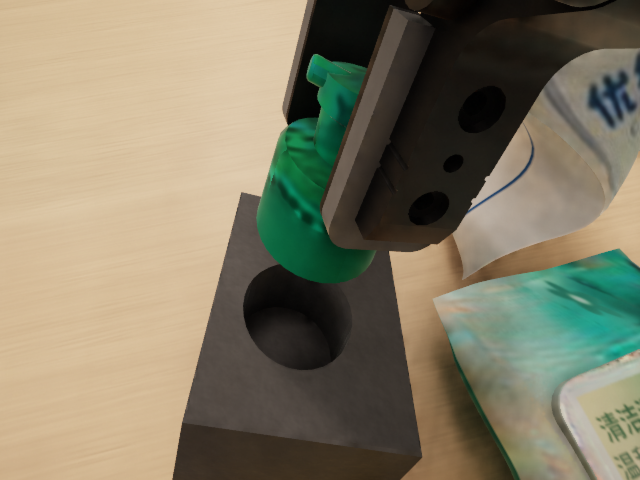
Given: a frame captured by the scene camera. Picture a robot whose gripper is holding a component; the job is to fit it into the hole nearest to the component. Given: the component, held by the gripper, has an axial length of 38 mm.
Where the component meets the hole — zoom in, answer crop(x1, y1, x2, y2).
crop(180, 140, 480, 440)
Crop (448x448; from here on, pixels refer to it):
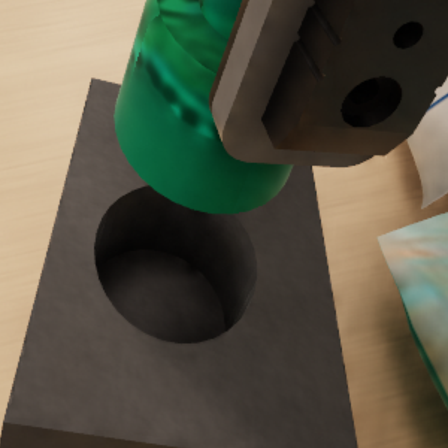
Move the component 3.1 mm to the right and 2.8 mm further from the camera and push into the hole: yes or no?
Yes. It's already straight, so go ahead.
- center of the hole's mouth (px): (178, 255)
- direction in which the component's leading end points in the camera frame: [-0.27, 0.73, 0.62]
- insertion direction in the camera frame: [-0.28, 0.73, 0.62]
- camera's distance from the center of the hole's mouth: 12.9 cm
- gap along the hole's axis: 32.1 mm
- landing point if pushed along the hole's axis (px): (159, 260)
